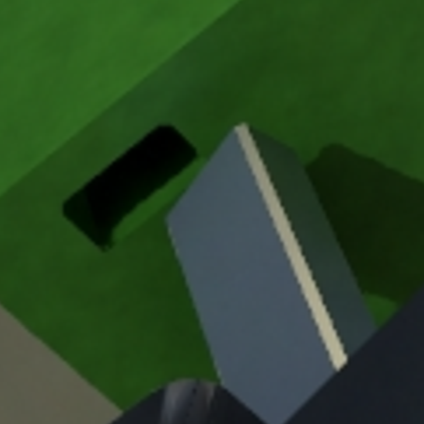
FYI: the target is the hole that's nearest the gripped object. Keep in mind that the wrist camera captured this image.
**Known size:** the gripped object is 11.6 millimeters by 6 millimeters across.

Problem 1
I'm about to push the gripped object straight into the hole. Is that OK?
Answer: Not yet. Roll the gripped object 17° clockwise, as seen from its back end. Shift the gripped object 7.4 mm to the left. Then guide it straight in.
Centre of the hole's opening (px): [134, 187]
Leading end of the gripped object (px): [228, 186]
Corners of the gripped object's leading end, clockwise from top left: [239, 120], [295, 148], [217, 251], [161, 224]
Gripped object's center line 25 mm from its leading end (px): [300, 369]
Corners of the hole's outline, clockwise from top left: [55, 208], [165, 119], [213, 166], [104, 253]
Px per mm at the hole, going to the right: 11.6
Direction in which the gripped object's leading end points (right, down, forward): [-0.22, -0.44, 0.87]
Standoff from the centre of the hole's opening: 4.7 mm
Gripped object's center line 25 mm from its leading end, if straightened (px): [304, 365]
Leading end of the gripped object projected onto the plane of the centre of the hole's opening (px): [215, 157]
